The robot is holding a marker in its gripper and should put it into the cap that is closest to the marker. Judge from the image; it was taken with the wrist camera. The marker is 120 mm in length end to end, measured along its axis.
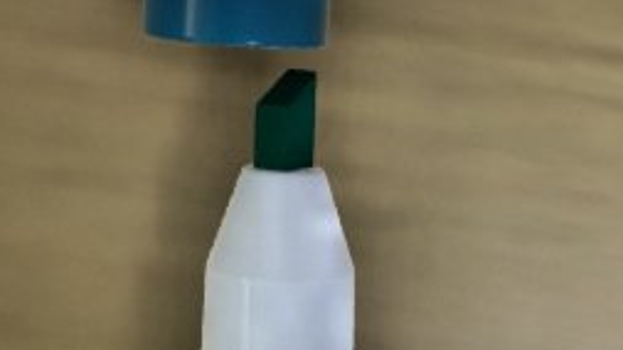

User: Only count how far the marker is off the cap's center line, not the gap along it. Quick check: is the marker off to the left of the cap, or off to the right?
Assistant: It's off to the right.

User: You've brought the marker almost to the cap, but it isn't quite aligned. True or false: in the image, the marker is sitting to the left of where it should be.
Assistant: False

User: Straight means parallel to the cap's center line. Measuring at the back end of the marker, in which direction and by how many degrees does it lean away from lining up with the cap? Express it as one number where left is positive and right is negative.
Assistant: -2°

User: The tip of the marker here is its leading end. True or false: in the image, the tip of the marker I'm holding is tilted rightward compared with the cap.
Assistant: False

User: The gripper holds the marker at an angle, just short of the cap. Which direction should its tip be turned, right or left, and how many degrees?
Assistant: Right, 2 degrees
